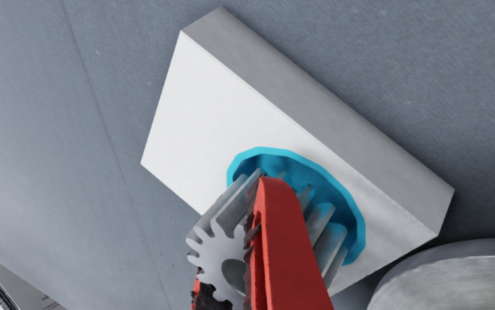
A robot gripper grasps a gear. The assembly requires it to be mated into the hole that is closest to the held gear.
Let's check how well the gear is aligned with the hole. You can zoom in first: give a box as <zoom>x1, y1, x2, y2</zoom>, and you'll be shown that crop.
<zoom>190, 60, 430, 300</zoom>
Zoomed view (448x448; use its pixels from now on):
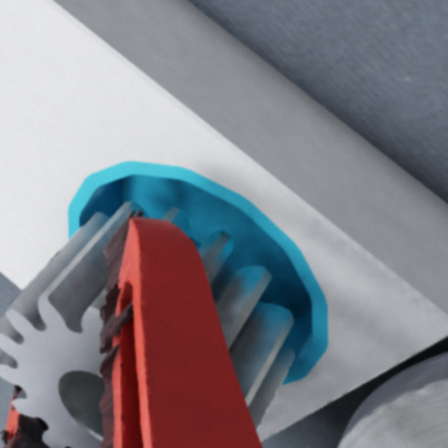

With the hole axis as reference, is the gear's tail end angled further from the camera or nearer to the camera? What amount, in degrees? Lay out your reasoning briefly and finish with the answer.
If it were straight, the gear would be seen about 54° from end-on
It's seen about 51° from end-on
Its tail end leans 54 - 51 = 3° nearer to the camera, so its leading end points further from the camera
Final answer: 3° nearer

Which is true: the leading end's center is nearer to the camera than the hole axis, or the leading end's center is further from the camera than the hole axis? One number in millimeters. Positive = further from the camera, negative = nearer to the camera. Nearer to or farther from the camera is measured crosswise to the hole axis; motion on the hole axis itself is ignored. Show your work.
Leading end at [178, 302], hole at [187, 282]
Gap along the axis ≈ 3.2 mm
Pushed straight in, it lands at [187, 290]
Its miss has a component of 6.7 px further from the camera
Scale that way ≈ 3.47 px/mm
Offset = 6.7 / 3.47 = 1.9 mm
Final answer: 1.9

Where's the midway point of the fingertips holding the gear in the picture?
[119, 319]

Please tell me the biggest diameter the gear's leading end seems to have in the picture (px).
248

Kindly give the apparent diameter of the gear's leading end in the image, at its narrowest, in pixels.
155

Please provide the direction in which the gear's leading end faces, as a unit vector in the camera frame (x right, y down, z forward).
[0.51, -0.53, 0.68]

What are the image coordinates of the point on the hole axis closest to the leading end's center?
[178, 294]
